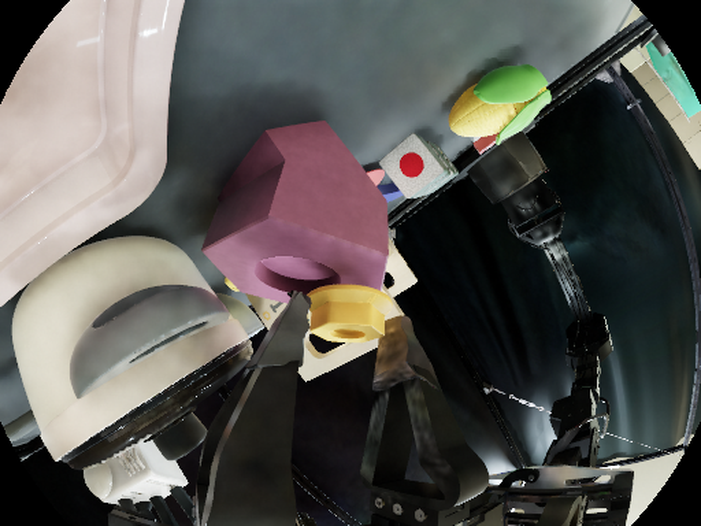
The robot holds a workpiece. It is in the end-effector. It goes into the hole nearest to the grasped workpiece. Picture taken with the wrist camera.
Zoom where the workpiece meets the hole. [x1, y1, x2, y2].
[210, 130, 490, 410]
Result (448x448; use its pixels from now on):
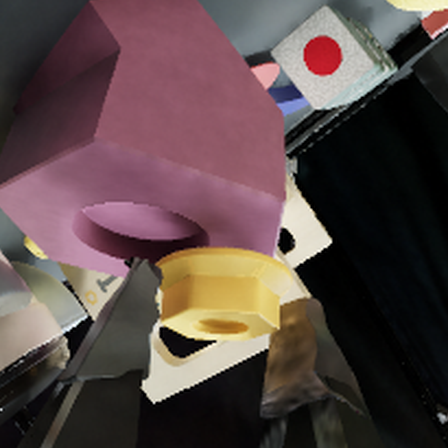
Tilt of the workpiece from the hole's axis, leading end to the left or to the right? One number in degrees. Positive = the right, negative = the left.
0
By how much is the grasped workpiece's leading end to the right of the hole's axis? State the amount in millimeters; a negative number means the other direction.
22
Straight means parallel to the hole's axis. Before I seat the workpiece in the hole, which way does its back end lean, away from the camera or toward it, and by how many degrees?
Toward the camera, by 3 degrees.
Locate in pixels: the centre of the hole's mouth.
[139, 237]
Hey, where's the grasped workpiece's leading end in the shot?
[222, 277]
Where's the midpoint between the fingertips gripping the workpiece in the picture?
[226, 278]
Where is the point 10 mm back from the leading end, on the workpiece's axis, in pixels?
[220, 315]
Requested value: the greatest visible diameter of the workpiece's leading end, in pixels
139 px
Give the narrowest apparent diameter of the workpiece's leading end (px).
54 px
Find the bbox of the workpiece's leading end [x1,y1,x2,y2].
[153, 245, 291, 300]
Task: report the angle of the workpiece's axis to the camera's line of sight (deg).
67°
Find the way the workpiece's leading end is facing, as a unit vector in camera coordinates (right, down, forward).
[0.04, -0.85, 0.52]
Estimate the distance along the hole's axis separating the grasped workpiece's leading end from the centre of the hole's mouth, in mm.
9 mm
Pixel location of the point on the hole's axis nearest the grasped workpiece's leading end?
[135, 269]
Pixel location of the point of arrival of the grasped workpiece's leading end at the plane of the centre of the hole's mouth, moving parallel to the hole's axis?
[224, 245]
